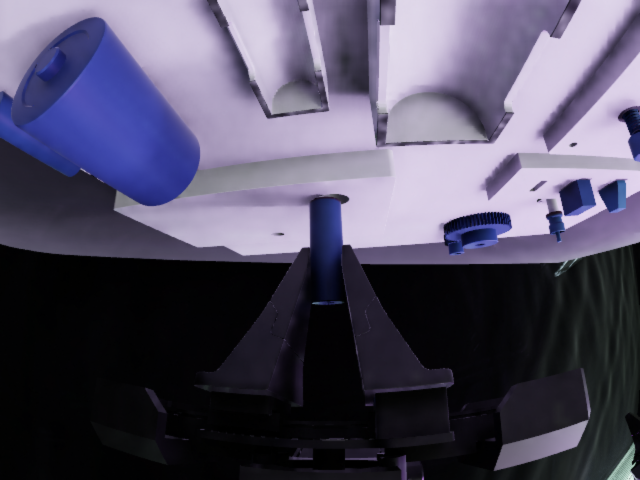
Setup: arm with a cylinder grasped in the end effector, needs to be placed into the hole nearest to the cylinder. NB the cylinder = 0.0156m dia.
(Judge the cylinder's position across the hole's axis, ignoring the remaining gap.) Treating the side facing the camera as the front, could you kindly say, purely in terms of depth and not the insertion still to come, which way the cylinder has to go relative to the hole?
Toward the back
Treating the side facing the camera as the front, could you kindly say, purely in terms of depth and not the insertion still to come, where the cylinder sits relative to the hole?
In front of it
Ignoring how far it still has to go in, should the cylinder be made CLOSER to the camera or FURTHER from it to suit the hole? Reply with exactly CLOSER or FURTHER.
FURTHER
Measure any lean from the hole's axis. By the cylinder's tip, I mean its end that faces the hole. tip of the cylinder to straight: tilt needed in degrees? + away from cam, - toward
-4°
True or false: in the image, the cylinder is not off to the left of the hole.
False
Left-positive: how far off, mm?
3.7 mm
